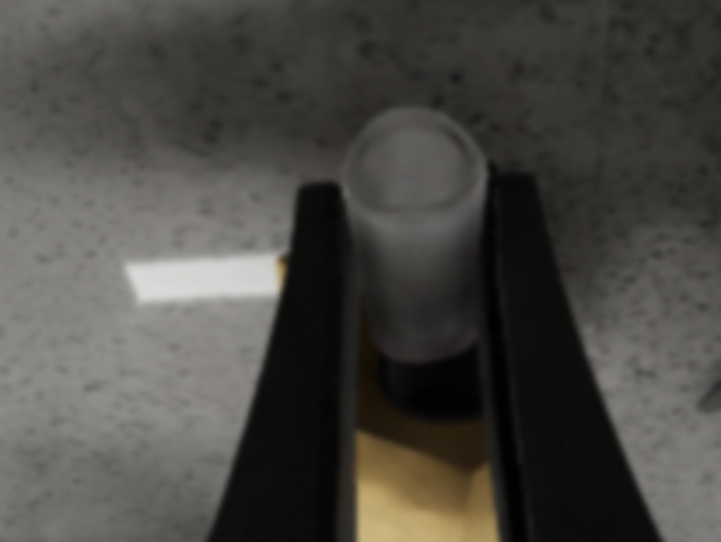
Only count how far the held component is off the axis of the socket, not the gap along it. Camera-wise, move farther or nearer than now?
Nearer
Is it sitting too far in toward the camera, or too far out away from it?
Too far out away from it
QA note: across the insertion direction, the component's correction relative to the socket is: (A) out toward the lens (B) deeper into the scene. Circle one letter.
A
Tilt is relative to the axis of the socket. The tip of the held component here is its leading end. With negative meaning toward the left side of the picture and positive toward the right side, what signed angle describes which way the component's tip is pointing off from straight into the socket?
+4.1°
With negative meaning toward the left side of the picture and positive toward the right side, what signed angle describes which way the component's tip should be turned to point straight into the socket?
-4.1°
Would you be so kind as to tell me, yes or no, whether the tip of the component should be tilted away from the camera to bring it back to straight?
No
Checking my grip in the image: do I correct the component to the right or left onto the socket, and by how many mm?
Right, 4 mm
